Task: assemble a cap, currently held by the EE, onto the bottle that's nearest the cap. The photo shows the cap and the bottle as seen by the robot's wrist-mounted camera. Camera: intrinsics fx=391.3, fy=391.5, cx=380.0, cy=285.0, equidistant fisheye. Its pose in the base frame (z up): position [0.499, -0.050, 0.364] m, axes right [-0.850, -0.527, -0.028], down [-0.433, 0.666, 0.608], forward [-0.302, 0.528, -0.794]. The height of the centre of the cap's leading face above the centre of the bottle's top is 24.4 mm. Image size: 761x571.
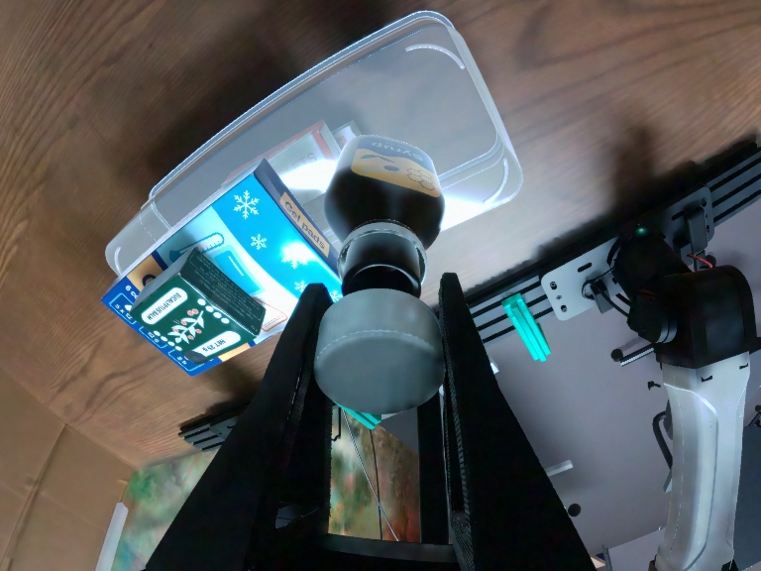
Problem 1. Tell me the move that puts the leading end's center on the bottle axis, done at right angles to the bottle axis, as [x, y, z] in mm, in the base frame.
[-2.4, 4.6, 0.0]
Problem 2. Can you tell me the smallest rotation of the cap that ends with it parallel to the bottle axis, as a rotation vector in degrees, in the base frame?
[-1, 0, 0]
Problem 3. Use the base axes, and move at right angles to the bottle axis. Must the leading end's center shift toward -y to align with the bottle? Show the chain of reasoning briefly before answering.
Move to the right ≈ -0.2 mm, along [-0.87, -0.50, 0.00]
Move further from the camera ≈ 5.2 mm, along [-0.50, 0.87, 0.00]
y: -0.2 × -0.5 + 5.2 × 0.87 = 4.6 mm
So: no
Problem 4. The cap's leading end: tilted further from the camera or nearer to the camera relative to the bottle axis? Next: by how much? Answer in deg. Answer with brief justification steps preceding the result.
If it were straight, the cap would be seen about 45° from end-on
It's seen about 44° from end-on
Its tail end leans 45 - 44 = 1° nearer to the camera, so its leading end points further from the camera
So: further, 1°
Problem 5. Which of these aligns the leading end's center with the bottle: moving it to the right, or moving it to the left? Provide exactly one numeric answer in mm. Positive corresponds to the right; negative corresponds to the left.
-0.2
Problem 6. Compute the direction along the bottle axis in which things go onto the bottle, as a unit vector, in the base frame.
[0.00, 0.00, -1.00]
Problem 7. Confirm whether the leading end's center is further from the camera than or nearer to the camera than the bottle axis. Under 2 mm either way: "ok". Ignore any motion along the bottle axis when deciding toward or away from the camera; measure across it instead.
nearer
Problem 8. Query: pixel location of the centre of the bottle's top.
[381, 292]
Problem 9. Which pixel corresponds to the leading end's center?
[380, 336]
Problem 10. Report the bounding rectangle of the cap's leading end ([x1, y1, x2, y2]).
[319, 287, 440, 376]
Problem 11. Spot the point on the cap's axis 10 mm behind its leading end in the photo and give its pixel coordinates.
[379, 366]
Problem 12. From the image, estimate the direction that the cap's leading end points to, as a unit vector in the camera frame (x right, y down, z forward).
[0.01, -0.59, 0.80]
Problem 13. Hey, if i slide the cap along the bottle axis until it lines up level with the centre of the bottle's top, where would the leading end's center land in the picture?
[382, 278]
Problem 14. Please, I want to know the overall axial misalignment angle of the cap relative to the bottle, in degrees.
1°
